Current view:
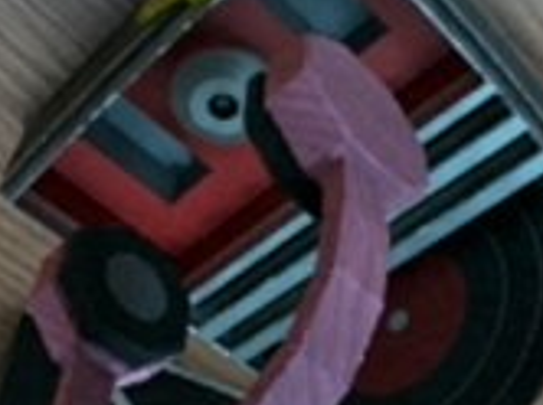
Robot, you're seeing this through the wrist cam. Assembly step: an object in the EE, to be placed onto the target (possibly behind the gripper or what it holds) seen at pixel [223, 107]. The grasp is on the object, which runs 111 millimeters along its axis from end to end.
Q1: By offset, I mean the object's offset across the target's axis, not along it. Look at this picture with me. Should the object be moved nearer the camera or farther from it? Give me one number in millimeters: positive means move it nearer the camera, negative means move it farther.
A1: -4 mm
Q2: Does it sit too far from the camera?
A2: No.
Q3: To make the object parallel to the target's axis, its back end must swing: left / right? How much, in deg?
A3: 0°
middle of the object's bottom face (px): (220, 178)
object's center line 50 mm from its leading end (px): (202, 302)
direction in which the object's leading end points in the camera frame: [0.08, -0.73, 0.68]
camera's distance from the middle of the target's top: 27.3 cm
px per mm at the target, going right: 3.0
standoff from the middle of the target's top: 46 mm
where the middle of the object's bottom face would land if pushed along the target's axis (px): (230, 97)
